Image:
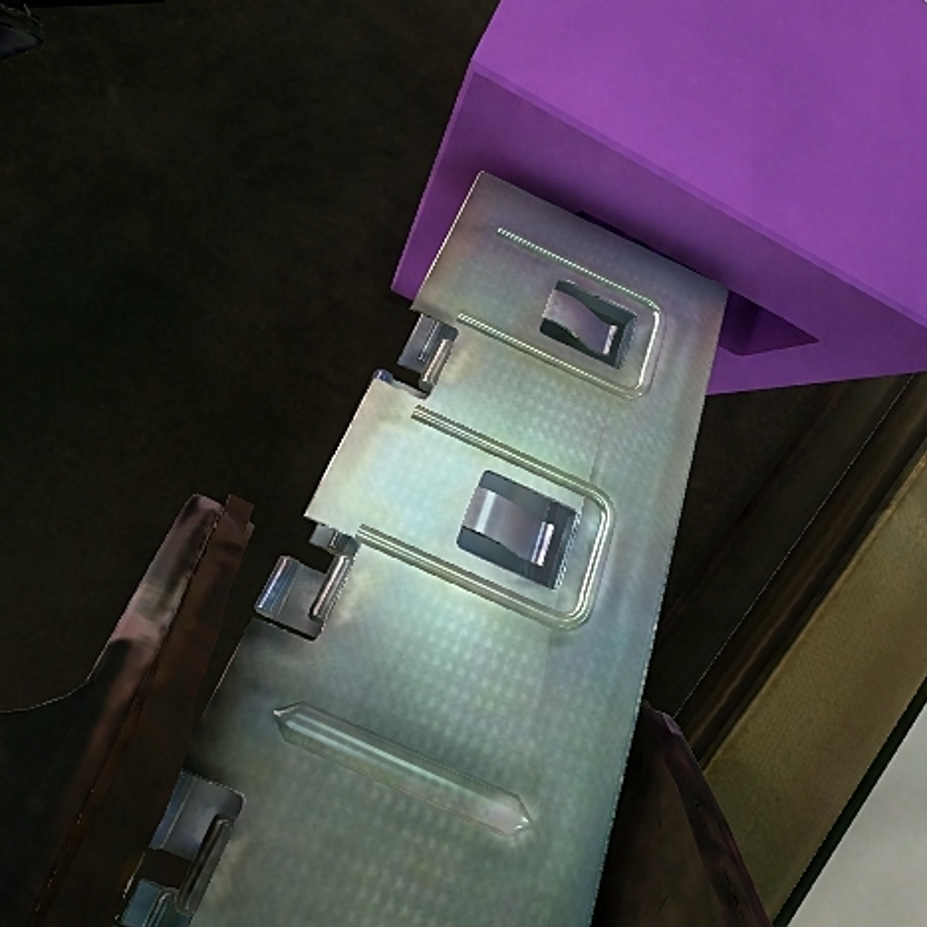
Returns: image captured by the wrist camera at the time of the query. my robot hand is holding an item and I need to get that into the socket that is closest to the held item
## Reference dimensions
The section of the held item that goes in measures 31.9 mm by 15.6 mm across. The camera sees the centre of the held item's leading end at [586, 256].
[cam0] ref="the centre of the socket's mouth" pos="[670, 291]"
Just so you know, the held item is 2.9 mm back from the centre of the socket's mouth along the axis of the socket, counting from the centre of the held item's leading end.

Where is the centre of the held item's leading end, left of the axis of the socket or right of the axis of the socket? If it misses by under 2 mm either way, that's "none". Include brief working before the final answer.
Leading end at [586, 256], socket at [670, 291]
Gap along the axis ≈ 2.9 mm
Pushed straight in, it lands at [595, 236]
Its miss has a component of 90.1 px left
Scale that way ≈ 7.88 px/mm
Offset = 90.1 / 7.88 = 11.4 mm
Answer: Left

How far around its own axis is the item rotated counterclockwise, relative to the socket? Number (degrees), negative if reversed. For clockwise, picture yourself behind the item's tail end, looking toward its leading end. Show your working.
Across its leading end, its midline runs from [468, 201] to [701, 311]
Matched to the socket, that would run from [472, 191] to [693, 318]
So it's rolled about 7° counterclockwise
Answer: 7

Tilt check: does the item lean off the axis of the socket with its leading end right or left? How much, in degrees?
3° left

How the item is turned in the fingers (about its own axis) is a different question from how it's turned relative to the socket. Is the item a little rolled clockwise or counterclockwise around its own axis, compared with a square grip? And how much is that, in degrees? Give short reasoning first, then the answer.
Across its leading end, its midline runs from [468, 201] to [701, 311]
Square in the fingers, that would run from [478, 182] to [684, 324]
So it's rolled about 14° counterclockwise
Answer: 14° counterclockwise

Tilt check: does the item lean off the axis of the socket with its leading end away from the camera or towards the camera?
Away

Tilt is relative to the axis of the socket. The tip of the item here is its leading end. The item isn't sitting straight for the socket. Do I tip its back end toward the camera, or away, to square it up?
Away

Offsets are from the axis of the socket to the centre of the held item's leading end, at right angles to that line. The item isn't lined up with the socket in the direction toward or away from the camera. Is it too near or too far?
Too near

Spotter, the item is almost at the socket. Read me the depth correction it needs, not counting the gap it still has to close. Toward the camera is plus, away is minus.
-7.9 mm

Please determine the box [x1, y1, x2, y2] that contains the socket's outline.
[534, 206, 824, 357]

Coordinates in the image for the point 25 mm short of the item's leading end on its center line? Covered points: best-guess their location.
[518, 431]

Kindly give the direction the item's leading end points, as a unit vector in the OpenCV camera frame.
[0.34, -0.81, 0.47]
